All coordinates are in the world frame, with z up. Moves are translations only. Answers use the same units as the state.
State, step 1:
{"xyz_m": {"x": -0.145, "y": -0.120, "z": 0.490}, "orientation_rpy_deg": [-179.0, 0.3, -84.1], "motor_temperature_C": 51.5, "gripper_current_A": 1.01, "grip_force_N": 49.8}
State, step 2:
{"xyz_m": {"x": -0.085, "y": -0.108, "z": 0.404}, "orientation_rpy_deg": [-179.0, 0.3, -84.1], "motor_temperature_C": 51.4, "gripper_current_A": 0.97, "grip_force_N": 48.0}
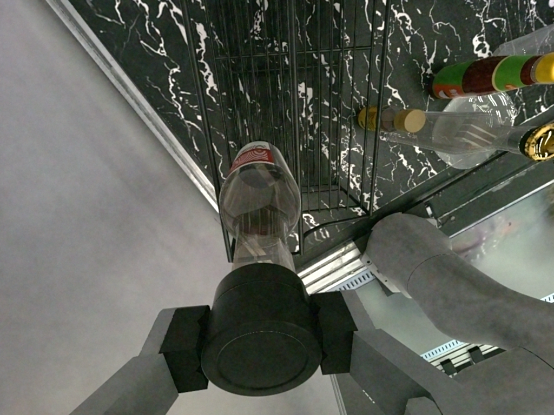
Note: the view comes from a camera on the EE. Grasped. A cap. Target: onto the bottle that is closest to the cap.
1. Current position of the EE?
{"x": -0.085, "y": -0.108, "z": 0.404}
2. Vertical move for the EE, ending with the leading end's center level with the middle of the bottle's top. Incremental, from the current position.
{"x": 0.000, "y": 0.000, "z": -0.011}
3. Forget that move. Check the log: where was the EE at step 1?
{"x": -0.145, "y": -0.120, "z": 0.490}
